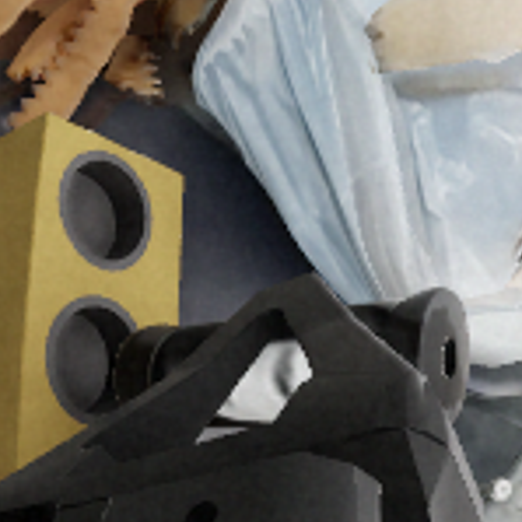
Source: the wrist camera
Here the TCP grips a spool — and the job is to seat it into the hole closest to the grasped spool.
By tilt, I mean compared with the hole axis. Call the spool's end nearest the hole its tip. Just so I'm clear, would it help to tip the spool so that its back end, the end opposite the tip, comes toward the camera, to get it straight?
No
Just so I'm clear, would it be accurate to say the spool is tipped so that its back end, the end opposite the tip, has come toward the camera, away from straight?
Yes
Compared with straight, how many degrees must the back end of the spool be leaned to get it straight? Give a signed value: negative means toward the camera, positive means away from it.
+4°
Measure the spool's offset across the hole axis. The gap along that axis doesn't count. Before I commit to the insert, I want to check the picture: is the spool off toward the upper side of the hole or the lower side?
It's off toward the lower side in the picture.
